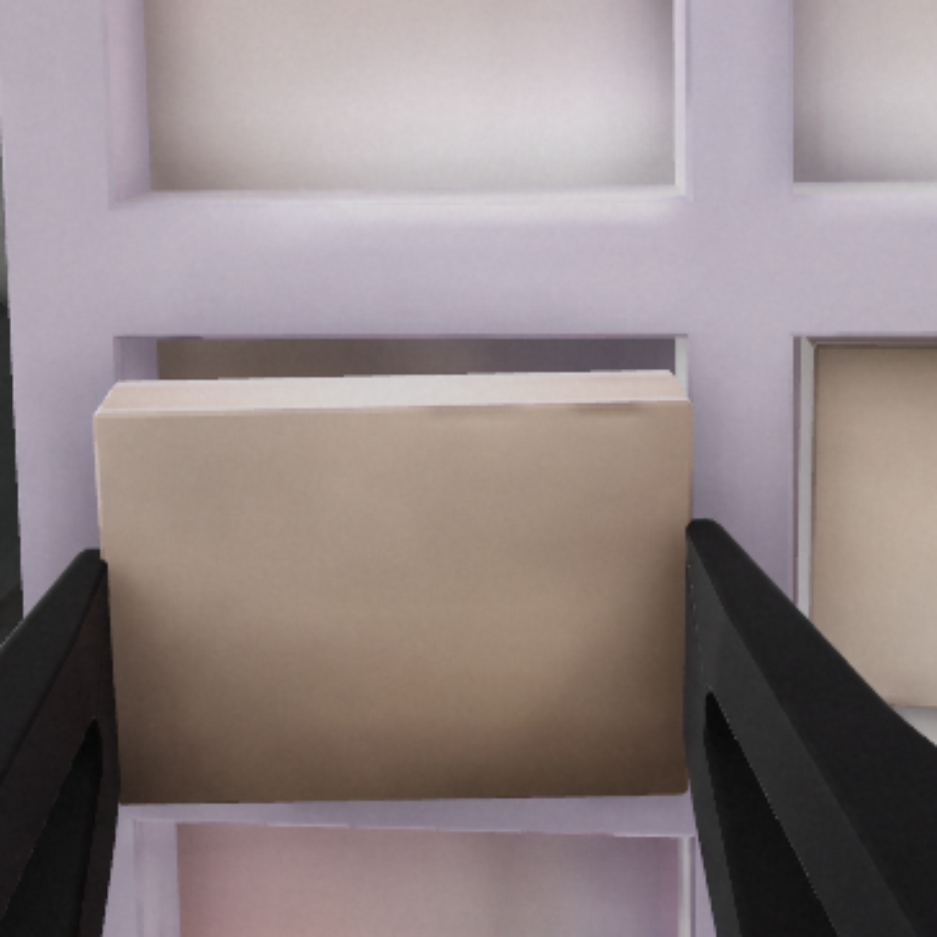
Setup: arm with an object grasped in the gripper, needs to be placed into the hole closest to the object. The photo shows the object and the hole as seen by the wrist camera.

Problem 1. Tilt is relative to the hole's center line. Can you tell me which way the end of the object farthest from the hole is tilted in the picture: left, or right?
Right

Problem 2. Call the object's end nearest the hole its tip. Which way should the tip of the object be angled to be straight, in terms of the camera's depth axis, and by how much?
Away from the camera, 2.3°

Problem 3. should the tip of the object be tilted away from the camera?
yes

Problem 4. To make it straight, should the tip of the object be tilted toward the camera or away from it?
The tip should be tilted 2.3° away from the camera.
